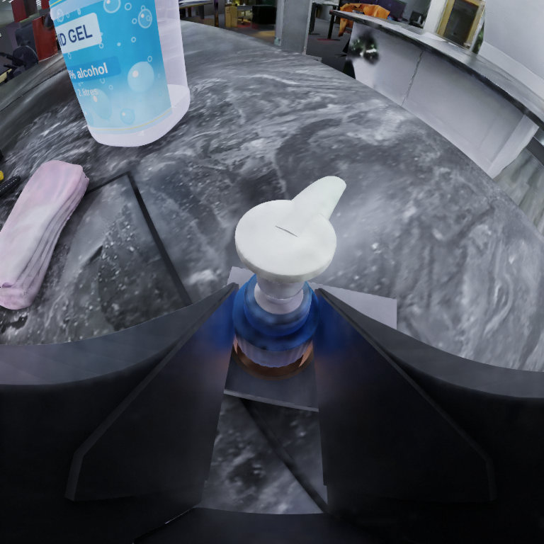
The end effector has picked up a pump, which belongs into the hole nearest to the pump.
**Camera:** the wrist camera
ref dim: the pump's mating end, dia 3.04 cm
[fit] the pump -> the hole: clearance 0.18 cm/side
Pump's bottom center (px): (274, 331)
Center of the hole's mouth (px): (273, 335)
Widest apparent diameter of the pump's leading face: 76 px
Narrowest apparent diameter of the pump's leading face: 68 px
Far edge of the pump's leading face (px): (281, 299)
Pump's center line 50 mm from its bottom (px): (284, 252)
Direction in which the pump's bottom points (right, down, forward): [-0.04, 0.57, 0.82]
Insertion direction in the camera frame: [-0.06, 0.48, 0.87]
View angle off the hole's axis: 16.0°
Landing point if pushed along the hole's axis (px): (273, 335)

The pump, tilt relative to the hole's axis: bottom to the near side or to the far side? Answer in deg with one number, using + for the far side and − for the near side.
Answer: -5.7

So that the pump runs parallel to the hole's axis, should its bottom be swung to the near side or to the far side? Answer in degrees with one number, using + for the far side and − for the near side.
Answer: 5.7

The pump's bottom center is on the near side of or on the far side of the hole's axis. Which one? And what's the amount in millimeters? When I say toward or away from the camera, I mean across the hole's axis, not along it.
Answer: Far side, 0.2 mm

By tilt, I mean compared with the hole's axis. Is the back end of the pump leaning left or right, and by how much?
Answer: Left, 2.0°

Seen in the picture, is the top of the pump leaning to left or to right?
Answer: left
